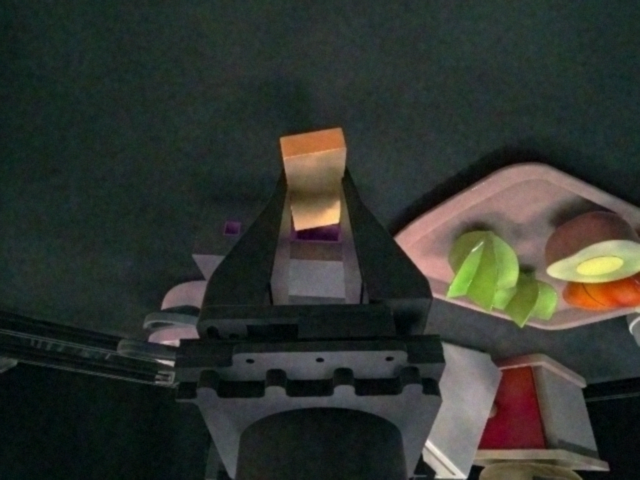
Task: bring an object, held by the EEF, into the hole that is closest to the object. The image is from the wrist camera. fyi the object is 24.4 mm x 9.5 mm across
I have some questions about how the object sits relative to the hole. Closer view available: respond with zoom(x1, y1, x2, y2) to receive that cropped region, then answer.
zoom(180, 80, 390, 290)
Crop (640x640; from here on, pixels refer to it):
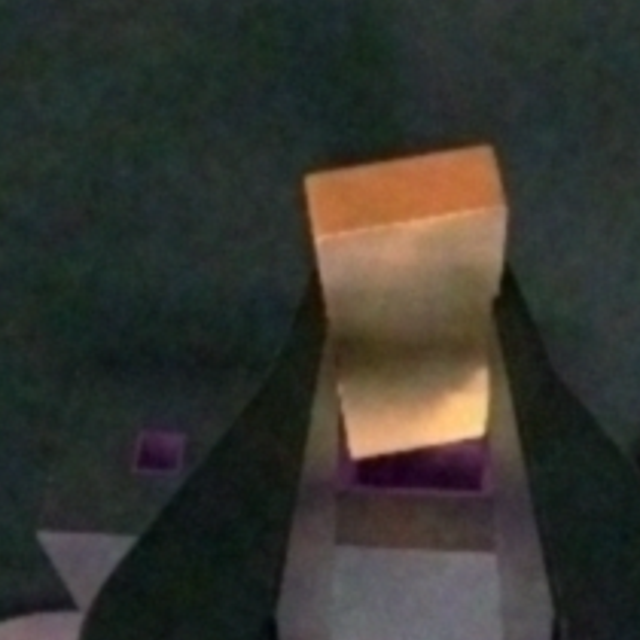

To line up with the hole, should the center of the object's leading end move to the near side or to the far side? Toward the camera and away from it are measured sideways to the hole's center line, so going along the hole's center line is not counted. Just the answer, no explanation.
far side

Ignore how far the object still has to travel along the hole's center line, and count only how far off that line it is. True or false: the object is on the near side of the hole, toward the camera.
True

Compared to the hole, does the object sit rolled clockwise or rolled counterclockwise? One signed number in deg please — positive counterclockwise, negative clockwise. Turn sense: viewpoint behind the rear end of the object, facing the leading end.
14

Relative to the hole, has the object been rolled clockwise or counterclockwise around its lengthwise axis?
counterclockwise

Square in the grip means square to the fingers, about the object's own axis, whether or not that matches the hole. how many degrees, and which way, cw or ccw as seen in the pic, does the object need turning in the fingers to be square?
10° cw

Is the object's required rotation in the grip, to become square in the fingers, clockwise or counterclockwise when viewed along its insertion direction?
Clockwise

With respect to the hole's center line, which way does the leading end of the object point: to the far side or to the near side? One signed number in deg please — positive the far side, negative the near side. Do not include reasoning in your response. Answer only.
11

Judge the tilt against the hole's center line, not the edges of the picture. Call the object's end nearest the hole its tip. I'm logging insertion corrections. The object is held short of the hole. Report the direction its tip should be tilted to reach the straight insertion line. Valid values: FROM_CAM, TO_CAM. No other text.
TO_CAM
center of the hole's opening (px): [417, 464]
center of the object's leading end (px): [413, 424]
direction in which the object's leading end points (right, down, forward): [0.00, 0.34, 0.94]
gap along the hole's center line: 18.6 mm
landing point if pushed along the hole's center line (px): [416, 477]
